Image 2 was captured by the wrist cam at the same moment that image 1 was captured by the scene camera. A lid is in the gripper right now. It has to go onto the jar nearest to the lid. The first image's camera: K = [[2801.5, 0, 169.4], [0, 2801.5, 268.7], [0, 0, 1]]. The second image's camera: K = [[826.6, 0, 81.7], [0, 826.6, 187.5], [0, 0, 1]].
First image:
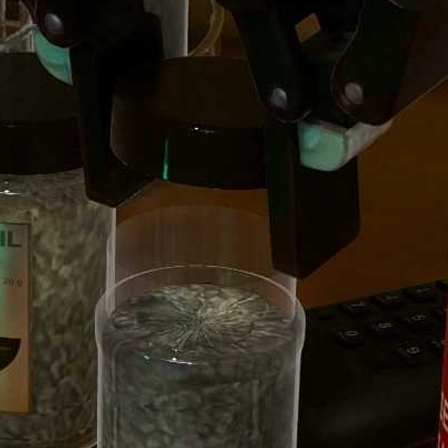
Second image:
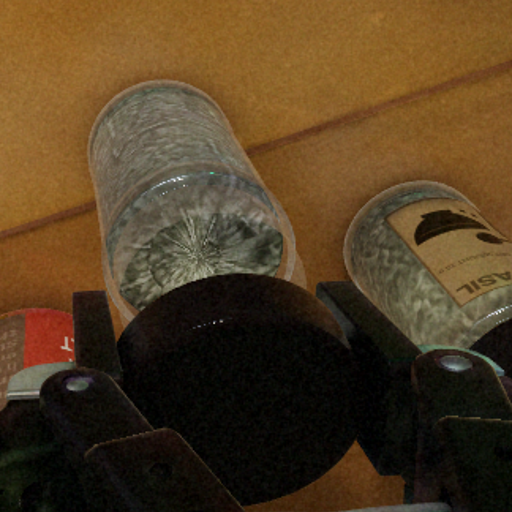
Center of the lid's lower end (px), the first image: [218, 150]
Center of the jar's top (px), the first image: [200, 308]
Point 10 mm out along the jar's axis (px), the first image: [201, 265]
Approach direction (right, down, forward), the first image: [-0.02, 0.90, 0.44]
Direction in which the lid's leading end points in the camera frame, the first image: [-0.07, 0.92, 0.39]
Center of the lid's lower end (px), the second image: [226, 371]
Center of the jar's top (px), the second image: [200, 264]
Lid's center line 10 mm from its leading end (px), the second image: [238, 409]
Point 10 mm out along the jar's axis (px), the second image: [208, 287]
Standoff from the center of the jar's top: 36 mm
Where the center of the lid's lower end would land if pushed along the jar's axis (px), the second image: [194, 276]
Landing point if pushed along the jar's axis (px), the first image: [214, 305]

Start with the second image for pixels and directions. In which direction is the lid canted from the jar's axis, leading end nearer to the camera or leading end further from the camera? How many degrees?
Nearer, 3.8°

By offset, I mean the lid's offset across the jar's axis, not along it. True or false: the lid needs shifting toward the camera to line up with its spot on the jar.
True

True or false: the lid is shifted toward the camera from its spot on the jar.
False
